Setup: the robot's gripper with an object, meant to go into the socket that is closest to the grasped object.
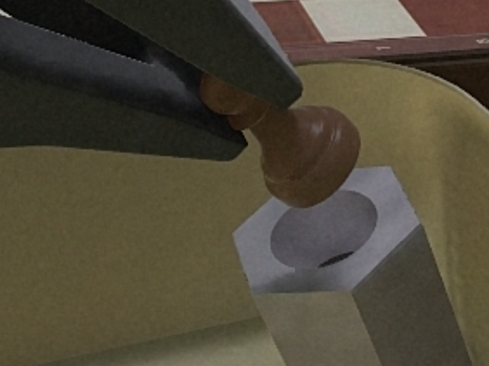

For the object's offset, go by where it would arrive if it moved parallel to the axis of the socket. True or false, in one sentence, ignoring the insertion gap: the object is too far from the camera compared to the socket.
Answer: False, it is not too far from the camera.
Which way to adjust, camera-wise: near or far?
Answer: Far.
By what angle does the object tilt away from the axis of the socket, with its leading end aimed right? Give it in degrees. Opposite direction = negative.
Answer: 23.3
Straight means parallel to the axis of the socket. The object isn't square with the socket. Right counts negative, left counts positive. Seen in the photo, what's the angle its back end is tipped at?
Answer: 23.3°
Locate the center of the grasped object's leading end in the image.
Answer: (320, 165)
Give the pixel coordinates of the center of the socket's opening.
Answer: (322, 228)
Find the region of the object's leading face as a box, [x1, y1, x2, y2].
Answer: [281, 120, 362, 210]
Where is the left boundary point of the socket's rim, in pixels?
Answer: (270, 250)
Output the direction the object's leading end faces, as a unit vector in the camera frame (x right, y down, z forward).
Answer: [0.67, 0.48, 0.57]
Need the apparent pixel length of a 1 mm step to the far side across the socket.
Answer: 4.6
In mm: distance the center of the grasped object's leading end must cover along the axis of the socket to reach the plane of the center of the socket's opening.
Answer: 16.4 mm
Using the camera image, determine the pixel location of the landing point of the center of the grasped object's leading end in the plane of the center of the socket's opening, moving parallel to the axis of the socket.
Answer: (358, 257)
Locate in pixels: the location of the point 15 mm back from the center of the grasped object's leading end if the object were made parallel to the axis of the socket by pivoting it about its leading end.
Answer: (281, 69)
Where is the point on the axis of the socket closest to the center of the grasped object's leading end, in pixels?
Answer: (284, 137)
